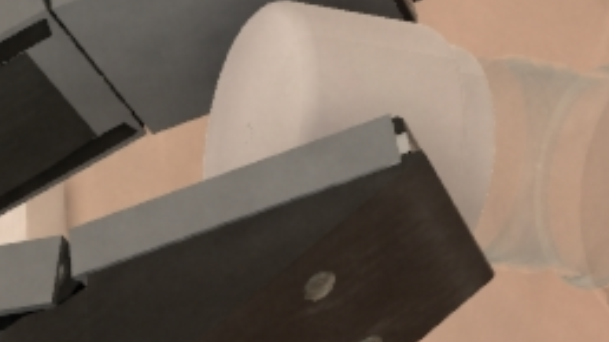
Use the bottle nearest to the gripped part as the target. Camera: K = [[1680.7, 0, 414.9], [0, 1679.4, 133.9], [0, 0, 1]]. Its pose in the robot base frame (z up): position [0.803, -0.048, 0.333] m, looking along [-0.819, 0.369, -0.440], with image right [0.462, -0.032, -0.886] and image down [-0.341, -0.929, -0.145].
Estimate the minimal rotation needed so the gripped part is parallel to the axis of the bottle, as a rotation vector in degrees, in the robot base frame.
[0, 0, 0]

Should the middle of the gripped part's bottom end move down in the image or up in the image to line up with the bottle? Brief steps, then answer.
Leading end at [435, 163], bottle at [488, 158]
Gap along the axis ≈ 7.6 mm
Pushed straight on, it lands at [490, 172]
Its miss has a component of 12.8 px down in the image
Scale that way ≈ 8.08 px/mm
Offset = 12.8 / 8.08 = 1.6 mm
So: Up

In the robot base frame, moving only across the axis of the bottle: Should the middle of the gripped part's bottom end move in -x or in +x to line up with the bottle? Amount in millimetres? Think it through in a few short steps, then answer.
Move down in the image ≈ -1.6 mm, along [-0.40, -0.92, 0.00]
Move away from the camera ≈ 1.0 mm, along [-0.92, 0.40, 0.00]
x: -1.6 × -0.4 + 1.0 × -0.92 = -0.3 mm
So: -x, 0.3 mm

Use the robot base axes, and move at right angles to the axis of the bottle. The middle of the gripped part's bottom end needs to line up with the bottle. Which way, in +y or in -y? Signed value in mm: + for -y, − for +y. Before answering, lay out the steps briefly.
Move down in the image ≈ -1.6 mm, along [-0.40, -0.92, 0.00]
Move away from the camera ≈ 1.0 mm, along [-0.92, 0.40, 0.00]
y: -1.6 × -0.92 + 1.0 × 0.4 = 1.9 mm
So: -1.9

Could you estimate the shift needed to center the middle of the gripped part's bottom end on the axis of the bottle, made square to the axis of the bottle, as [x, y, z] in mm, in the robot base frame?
[-0.3, 1.8, 0.0]

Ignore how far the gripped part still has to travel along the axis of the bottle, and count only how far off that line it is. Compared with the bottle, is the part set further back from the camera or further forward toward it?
Further forward

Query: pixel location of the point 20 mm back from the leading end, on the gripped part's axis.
[284, 139]

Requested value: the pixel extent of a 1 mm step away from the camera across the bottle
3.9

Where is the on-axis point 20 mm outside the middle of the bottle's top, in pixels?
[342, 135]

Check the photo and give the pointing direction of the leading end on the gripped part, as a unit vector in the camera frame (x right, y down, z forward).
[0.88, 0.15, 0.44]

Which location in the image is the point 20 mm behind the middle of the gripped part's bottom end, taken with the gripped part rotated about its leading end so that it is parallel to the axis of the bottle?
[284, 140]
